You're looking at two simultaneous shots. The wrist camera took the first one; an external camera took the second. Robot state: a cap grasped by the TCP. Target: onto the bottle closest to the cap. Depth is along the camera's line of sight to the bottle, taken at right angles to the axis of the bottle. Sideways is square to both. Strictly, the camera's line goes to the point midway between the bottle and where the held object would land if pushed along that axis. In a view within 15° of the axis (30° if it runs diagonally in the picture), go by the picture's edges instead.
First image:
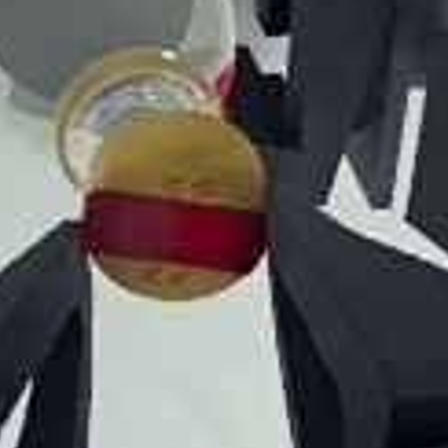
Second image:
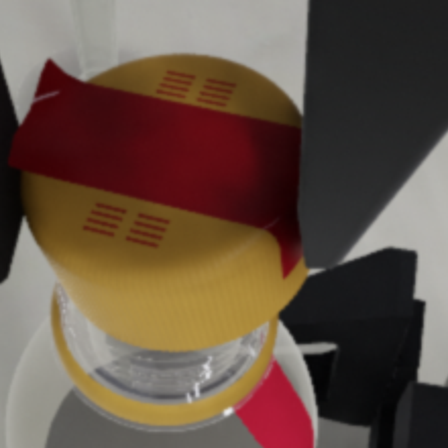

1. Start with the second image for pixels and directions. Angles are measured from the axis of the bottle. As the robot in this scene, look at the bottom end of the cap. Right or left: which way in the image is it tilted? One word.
right
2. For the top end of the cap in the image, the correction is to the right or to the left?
right
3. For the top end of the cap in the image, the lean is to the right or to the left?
left
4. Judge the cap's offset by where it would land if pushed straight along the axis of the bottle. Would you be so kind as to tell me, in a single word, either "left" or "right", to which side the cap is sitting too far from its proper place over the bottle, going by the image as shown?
right
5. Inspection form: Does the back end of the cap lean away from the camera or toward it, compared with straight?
The back end leans 2° away from the camera.
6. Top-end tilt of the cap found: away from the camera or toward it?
The top end is tilted 2° away from the camera.
